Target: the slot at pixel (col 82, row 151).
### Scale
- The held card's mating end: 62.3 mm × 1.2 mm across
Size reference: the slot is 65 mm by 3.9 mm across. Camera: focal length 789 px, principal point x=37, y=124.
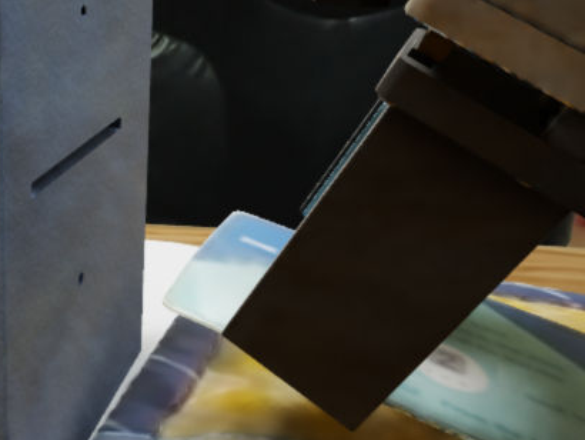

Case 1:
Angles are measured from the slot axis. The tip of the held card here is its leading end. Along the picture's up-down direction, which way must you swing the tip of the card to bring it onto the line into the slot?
Downward
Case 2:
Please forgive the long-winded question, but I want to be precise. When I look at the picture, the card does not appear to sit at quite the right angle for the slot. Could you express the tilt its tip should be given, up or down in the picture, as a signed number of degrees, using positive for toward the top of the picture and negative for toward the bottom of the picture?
-12°
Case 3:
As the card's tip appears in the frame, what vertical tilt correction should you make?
Tip tilted down
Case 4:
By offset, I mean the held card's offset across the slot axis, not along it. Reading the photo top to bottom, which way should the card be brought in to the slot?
Toward the top
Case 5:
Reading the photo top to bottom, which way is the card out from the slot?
Toward the bottom
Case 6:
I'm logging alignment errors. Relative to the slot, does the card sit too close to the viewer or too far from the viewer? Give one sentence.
It sits too far from the viewer.
